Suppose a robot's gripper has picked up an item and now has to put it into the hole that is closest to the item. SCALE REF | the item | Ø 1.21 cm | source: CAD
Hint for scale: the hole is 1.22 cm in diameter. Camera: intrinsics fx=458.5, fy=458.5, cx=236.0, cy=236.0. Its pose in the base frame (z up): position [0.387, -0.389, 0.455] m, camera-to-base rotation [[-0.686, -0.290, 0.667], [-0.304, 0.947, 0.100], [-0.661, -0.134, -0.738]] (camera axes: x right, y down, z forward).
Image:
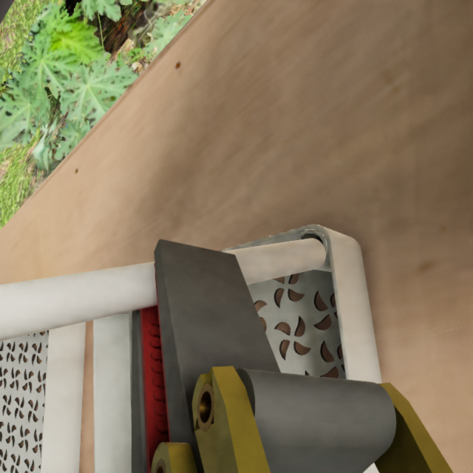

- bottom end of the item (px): (313, 253)
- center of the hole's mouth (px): (309, 248)
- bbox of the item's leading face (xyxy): [301, 238, 326, 268]
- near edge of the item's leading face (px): (326, 256)
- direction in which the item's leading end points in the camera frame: [0.72, -0.09, 0.69]
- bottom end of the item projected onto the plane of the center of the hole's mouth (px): (316, 254)
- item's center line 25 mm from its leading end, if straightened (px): (275, 245)
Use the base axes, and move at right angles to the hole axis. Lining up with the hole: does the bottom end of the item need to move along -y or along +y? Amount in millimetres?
1.1 mm -y
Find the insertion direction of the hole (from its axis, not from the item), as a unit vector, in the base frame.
[0.00, 0.00, -1.00]
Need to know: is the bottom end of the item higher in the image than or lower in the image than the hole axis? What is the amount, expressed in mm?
1.7 mm lower
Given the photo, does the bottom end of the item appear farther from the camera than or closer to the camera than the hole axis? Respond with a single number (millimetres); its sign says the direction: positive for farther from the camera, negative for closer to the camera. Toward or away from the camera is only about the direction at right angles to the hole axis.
-3.8
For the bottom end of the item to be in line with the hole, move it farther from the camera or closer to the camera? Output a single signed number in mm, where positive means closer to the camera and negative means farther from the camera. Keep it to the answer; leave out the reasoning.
-3.8
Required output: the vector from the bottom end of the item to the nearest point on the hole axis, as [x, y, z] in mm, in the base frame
[4.0, -1.1, 0.0]
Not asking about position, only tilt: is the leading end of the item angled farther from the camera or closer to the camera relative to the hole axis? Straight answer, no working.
closer
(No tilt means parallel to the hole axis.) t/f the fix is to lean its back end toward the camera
true
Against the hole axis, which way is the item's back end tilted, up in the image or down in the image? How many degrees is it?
13° down
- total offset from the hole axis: 4.1 mm
